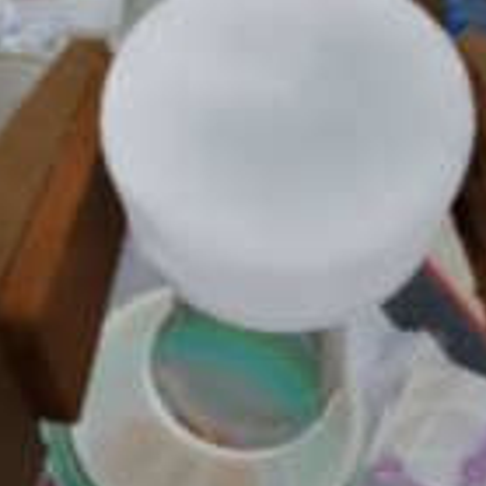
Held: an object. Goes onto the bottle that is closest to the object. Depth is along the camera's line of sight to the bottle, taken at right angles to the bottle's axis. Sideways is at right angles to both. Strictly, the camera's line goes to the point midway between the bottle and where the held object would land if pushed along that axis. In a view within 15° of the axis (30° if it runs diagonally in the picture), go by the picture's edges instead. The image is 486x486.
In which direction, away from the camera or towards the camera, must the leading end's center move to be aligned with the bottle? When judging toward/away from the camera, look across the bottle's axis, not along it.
Towards
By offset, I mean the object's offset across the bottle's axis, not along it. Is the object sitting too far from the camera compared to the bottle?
Yes
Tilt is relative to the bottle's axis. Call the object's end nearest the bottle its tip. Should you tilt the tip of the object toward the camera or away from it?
toward
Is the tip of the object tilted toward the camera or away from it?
away
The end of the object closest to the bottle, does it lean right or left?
It leans right.
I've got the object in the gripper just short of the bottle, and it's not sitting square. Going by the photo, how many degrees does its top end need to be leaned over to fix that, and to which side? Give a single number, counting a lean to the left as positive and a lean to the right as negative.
-7°
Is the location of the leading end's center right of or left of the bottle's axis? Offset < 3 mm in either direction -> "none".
Left
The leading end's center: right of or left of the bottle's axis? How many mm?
4.4 mm left
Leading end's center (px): [285, 179]
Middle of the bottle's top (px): [257, 340]
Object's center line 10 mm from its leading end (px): [287, 128]
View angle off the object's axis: 25°
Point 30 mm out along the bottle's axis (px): [318, 223]
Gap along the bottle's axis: 29.7 mm
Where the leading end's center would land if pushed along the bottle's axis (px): [236, 305]
